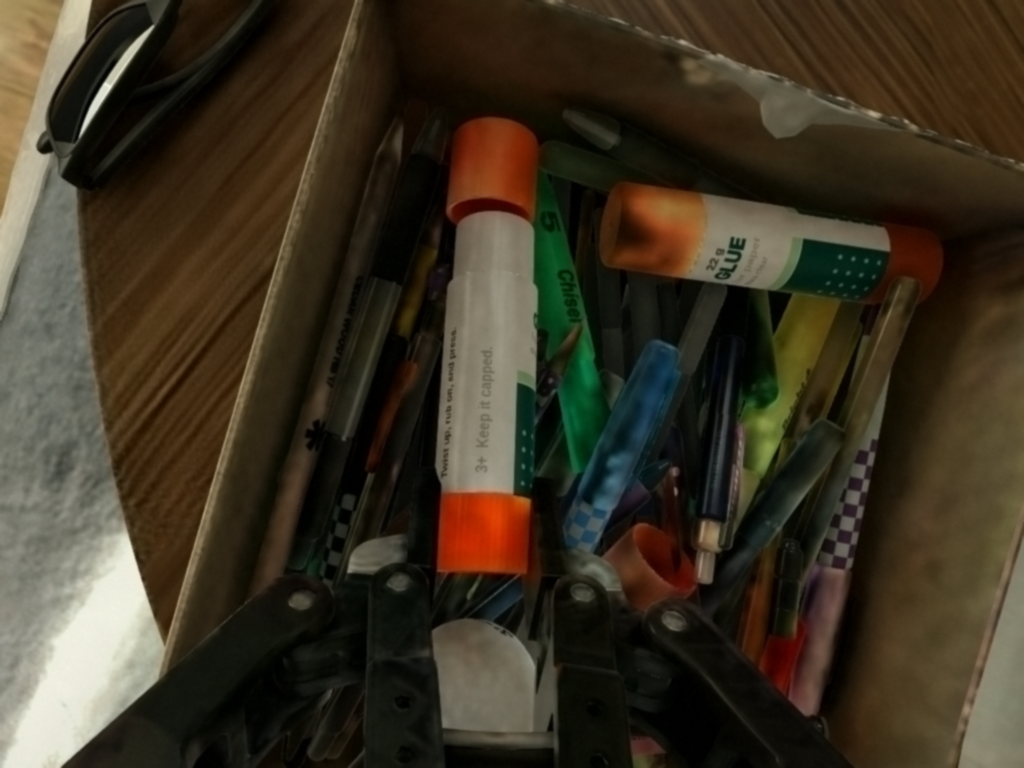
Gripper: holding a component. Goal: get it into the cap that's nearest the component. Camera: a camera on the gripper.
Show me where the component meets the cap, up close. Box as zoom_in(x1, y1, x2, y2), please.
zoom_in(200, 110, 670, 580)
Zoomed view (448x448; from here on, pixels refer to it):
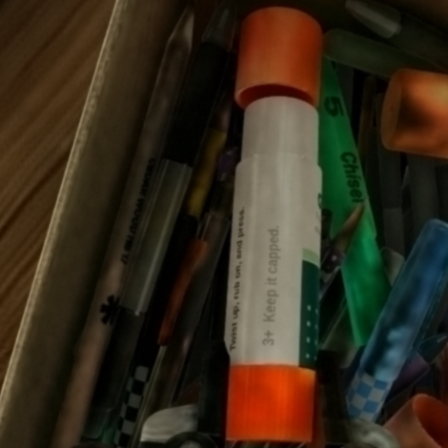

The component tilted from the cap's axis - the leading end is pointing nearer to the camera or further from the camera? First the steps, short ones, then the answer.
If it were straight, the component would be seen about 66° from end-on
It's seen about 60° from end-on
Its rear end leans 66 - 60 = 6° nearer to the camera, so its leading end points further from the camera
So: Further

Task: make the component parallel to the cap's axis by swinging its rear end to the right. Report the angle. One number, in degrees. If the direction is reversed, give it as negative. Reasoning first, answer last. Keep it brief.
Leading end at [281, 116]
50 mm back along its center line: [274, 268]
If it were straight, that would be at [270, 272]
The difference has a component of 4.0 px to the right
At about 3.38 px/mm, that's 4.0 / 3.38 = 1.2 mm
Its rear end leans asin(1.2 / 50) = 1° that way, so its leading end points to the left
So: -1

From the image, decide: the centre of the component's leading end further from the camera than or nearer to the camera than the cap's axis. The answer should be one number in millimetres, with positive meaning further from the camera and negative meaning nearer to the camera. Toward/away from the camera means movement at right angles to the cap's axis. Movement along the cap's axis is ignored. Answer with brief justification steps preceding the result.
Leading end at [281, 116], cap at [276, 102]
Gap along the axis ≈ 3.6 mm
Pushed straight in, it lands at [282, 106]
Its miss has a component of 3.4 px further from the camera
Scale that way ≈ 1.36 px/mm
Offset = 3.4 / 1.36 = 2.5 mm
So: 2.5
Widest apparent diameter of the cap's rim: 77 px
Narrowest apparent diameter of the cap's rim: 33 px
